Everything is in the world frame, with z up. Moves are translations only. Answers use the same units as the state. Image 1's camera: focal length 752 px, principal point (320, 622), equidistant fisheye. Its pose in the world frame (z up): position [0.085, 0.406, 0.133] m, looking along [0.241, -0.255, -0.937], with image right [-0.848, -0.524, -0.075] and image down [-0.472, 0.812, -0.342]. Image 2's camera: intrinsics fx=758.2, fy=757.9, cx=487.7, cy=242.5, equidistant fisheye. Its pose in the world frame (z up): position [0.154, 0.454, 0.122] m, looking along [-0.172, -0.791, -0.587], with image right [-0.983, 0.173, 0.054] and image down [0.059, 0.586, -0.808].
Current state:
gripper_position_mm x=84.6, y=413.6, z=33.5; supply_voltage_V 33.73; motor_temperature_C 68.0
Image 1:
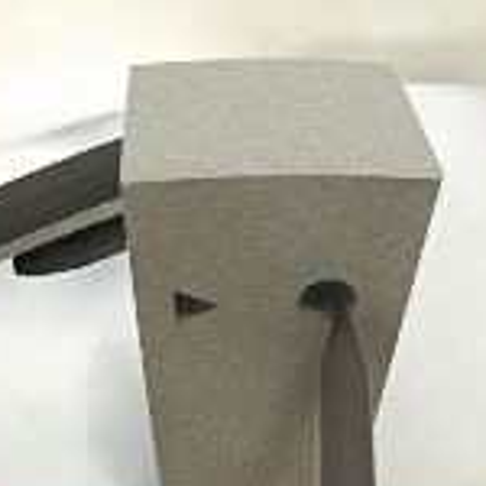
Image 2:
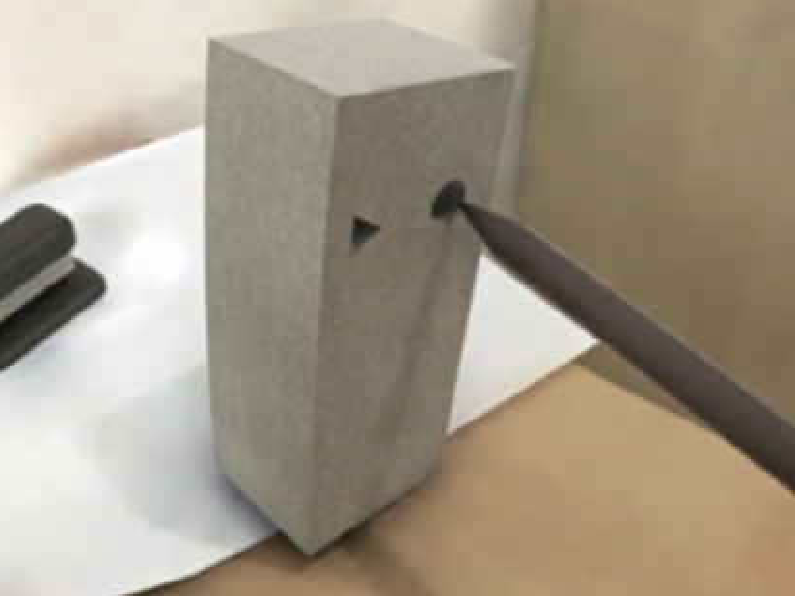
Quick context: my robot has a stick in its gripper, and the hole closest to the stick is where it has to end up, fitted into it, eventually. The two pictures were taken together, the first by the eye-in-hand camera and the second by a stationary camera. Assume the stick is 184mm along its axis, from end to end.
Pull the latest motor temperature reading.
68.0 C
